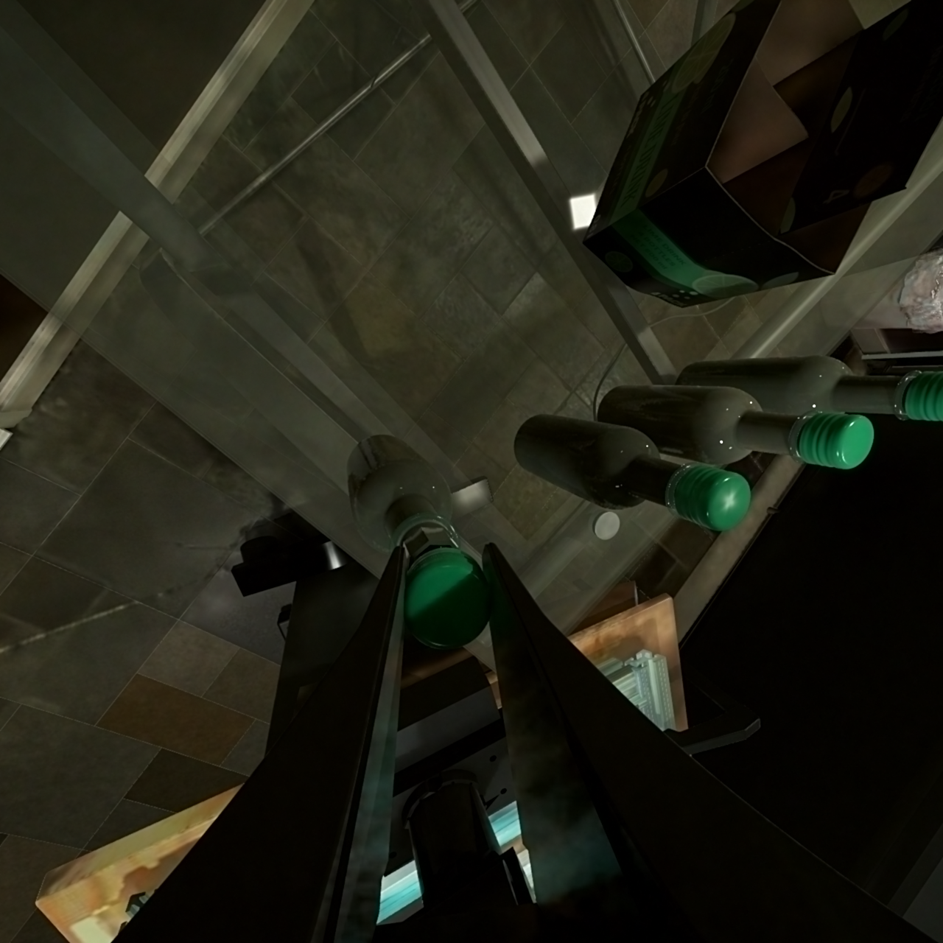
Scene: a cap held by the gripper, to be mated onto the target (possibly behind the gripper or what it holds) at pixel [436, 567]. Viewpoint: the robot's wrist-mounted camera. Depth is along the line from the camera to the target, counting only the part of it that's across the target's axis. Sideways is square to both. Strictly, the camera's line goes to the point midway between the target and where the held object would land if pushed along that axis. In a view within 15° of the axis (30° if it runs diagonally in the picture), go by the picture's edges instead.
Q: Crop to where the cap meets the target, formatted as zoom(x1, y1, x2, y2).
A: zoom(370, 520, 500, 650)
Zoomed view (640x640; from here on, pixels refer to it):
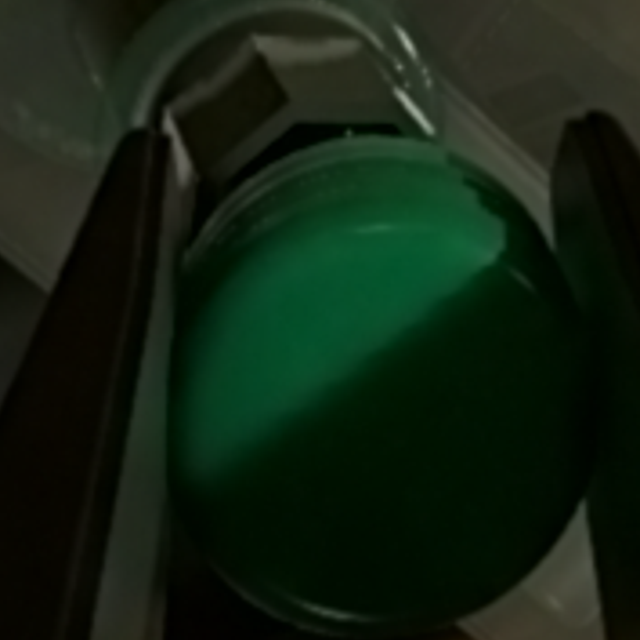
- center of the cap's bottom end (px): (370, 335)
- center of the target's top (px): (329, 234)
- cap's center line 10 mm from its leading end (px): (378, 389)
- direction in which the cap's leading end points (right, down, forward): [-0.11, -0.03, 0.99]
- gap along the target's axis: 7.5 mm
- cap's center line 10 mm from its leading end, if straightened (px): (413, 416)
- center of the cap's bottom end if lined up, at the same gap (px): (357, 286)
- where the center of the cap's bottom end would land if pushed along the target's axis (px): (342, 281)

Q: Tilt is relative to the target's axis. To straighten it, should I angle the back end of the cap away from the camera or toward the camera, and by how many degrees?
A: Away from the camera, 15 degrees

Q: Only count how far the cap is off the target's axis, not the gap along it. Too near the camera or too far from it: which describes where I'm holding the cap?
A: Too far from it.

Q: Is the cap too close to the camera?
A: No.
